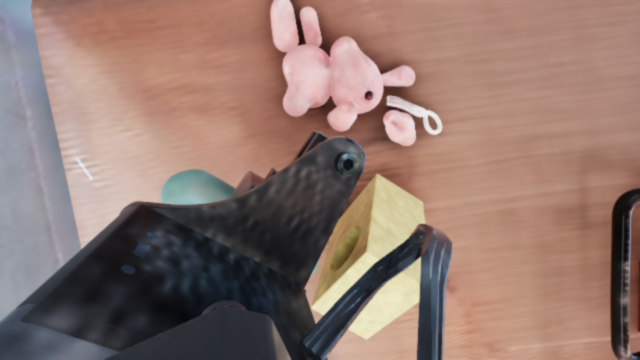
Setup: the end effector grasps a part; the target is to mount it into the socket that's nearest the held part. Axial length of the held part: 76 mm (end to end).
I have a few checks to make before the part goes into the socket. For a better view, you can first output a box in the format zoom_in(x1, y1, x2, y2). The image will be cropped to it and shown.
zoom_in(120, 70, 410, 360)
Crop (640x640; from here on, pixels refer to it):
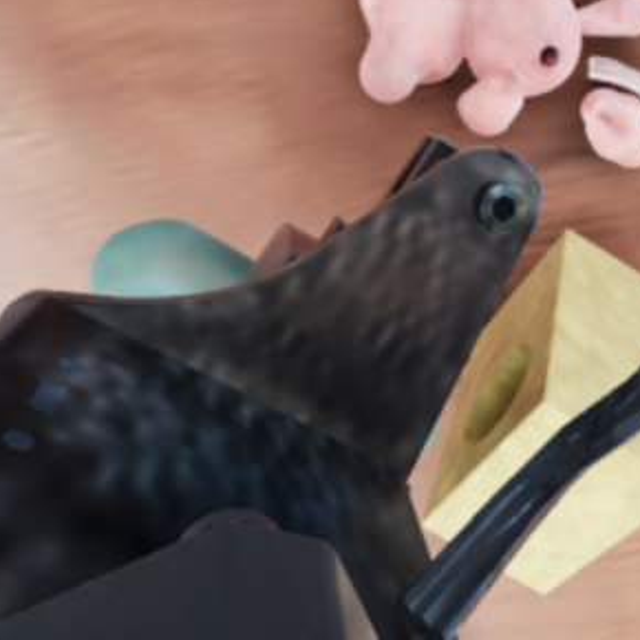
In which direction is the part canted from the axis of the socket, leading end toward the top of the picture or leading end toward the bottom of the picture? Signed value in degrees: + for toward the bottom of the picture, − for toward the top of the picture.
1
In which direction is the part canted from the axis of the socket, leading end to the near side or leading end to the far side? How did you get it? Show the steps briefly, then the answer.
If it were straight, the part would be seen about 77° from end-on
It's seen about 67° from end-on
Its back end leans 77 - 67 = 10° to the near side, so its leading end points to the far side
Answer: Far side
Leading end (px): [428, 439]
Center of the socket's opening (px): [496, 394]
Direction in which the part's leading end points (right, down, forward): [0.79, 0.56, 0.26]
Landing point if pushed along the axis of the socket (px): [462, 459]
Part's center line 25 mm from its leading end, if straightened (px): [328, 381]
